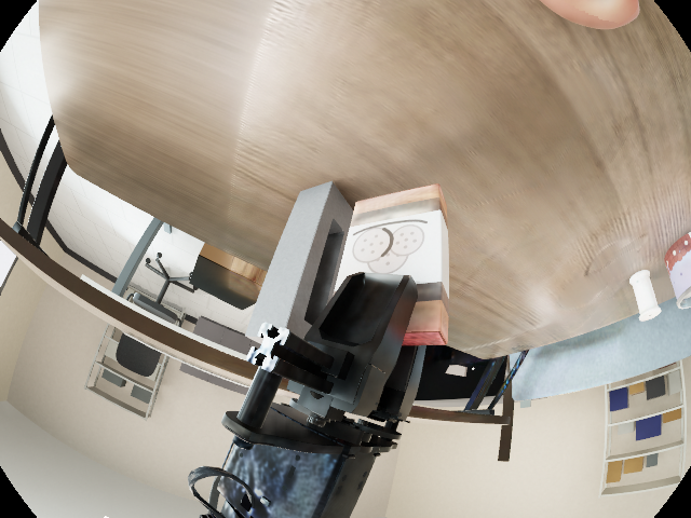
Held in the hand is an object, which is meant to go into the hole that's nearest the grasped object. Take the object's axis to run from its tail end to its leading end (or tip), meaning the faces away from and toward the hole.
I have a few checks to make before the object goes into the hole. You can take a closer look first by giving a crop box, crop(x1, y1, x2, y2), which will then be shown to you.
crop(170, 140, 500, 470)
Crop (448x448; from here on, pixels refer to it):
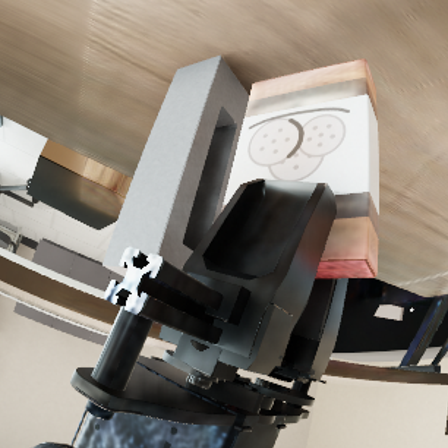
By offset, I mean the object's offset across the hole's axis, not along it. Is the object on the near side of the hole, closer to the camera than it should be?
Yes
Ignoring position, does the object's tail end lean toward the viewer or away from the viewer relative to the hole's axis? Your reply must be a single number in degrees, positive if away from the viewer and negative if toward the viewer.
1
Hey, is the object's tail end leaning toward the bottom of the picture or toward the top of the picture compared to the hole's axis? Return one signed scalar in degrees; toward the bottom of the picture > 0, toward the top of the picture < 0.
0
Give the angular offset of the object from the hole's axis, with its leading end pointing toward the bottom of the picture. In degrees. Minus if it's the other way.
0
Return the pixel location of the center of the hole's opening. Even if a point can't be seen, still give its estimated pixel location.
(213, 176)
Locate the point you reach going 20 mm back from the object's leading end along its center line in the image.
(296, 162)
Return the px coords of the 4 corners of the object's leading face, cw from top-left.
(252, 81), (268, 106), (233, 277), (208, 260)
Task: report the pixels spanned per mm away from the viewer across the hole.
1.2
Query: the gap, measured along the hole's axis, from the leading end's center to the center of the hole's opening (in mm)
34.4
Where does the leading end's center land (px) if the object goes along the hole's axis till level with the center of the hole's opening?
(171, 179)
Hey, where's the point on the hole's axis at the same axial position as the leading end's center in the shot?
(279, 167)
